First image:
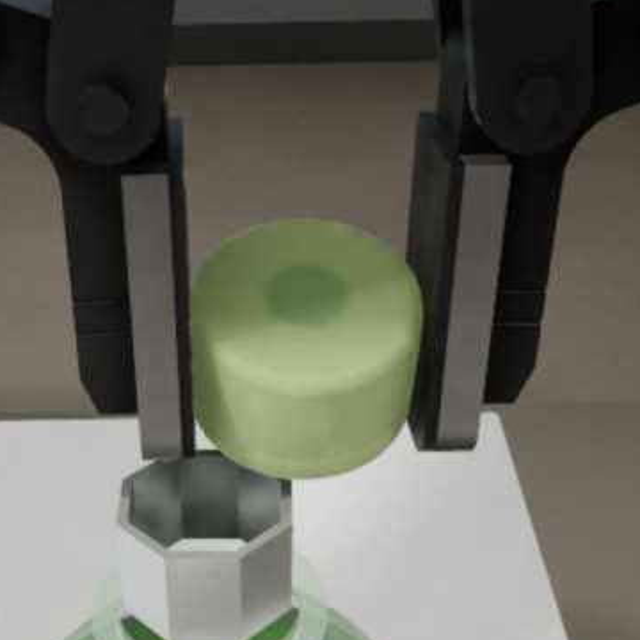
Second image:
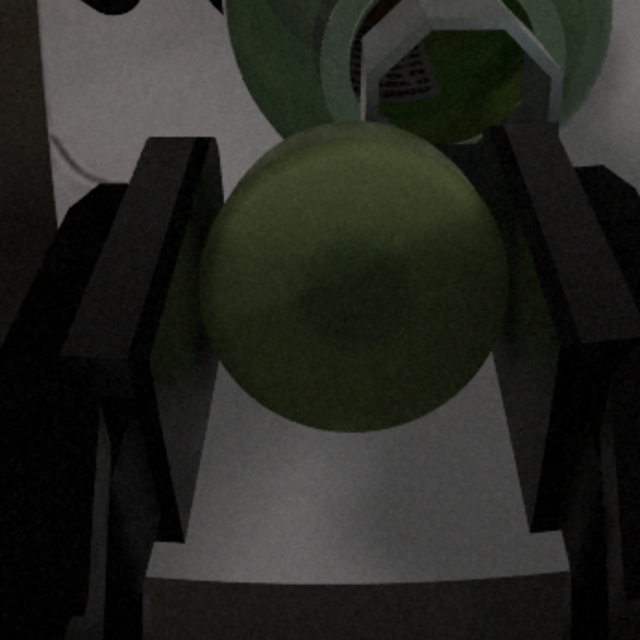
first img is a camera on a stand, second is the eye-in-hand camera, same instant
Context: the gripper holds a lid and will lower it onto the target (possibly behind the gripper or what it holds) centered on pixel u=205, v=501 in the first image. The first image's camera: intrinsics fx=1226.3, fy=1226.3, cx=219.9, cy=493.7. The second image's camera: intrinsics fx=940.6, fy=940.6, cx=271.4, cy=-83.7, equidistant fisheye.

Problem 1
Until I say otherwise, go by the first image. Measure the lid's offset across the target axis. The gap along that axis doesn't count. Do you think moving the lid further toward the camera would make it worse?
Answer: No

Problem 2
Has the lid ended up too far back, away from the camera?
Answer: Yes

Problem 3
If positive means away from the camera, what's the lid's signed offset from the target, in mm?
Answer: +13.2 mm

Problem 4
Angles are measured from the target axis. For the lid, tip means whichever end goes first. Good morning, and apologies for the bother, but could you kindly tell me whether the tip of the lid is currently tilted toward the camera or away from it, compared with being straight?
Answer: Away

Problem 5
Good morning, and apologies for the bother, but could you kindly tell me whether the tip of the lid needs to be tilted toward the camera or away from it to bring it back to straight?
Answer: Toward

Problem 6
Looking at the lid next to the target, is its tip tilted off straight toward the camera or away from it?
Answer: Its tip is tilted off away from the camera.

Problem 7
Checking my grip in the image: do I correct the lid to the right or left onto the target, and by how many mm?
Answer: Left, 12.4 mm
